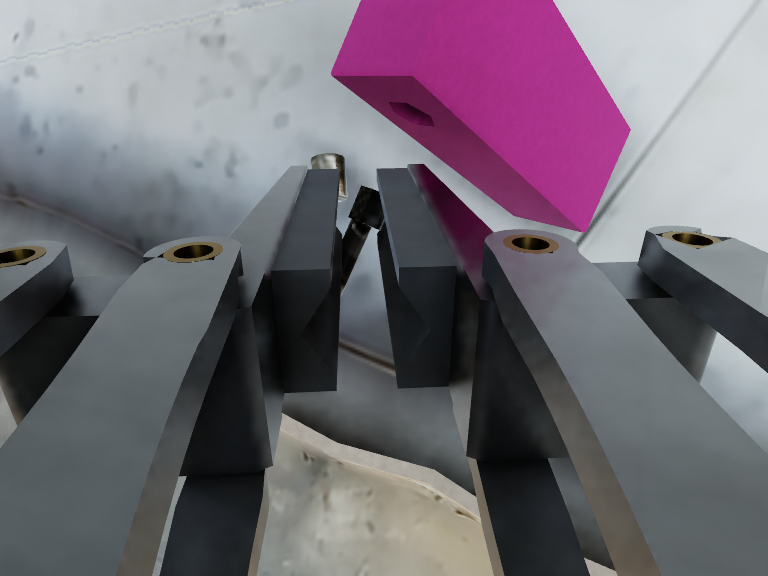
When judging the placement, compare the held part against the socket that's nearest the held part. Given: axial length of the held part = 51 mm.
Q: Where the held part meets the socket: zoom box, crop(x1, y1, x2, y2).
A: crop(250, 40, 560, 350)
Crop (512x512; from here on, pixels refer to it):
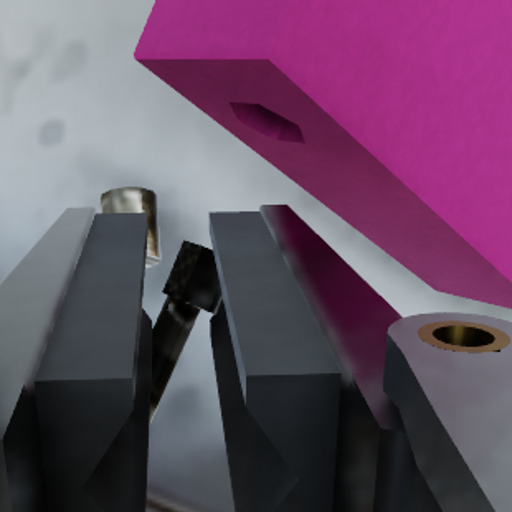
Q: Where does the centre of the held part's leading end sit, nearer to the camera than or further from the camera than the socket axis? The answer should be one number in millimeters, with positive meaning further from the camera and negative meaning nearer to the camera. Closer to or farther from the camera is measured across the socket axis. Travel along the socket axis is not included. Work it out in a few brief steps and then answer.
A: Leading end at (211, 251), socket at (268, 123)
Gap along the axis ≈ 20.3 mm
Pushed straight in, it lands at (264, 125)
Its miss has a component of 4.1 px further from the camera
Scale that way ≈ 2.09 px/mm
Offset = 4.1 / 2.09 = 2.0 mm
So: 2.0
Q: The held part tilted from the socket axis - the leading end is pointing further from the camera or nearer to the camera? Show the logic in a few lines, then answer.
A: If it were straight, the held part would be seen about 82° from end-on
It's seen about 85° from end-on
Its tail end leans 85 - 82 = 3° further from the camera, so its leading end points nearer to the camera
So: Nearer
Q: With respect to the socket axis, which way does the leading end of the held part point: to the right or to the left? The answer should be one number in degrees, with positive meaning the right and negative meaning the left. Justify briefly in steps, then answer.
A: Leading end at (211, 251)
20 mm back along its center line: (159, 373)
If it were straight, that would be at (159, 373)
The difference has a component of 0.6 px to the left
At about 6.61 px/mm, that's 0.6 / 6.61 = 0.1 mm
Its tail end leans asin(0.1 / 20) = 0° that way
So: 0
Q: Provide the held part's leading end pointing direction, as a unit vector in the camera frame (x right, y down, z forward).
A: [0.40, -0.91, -0.08]
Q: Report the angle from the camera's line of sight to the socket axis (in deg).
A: 73°
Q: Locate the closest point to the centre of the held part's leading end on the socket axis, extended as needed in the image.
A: (214, 250)
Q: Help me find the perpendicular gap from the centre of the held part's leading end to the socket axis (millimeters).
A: 2.0 mm
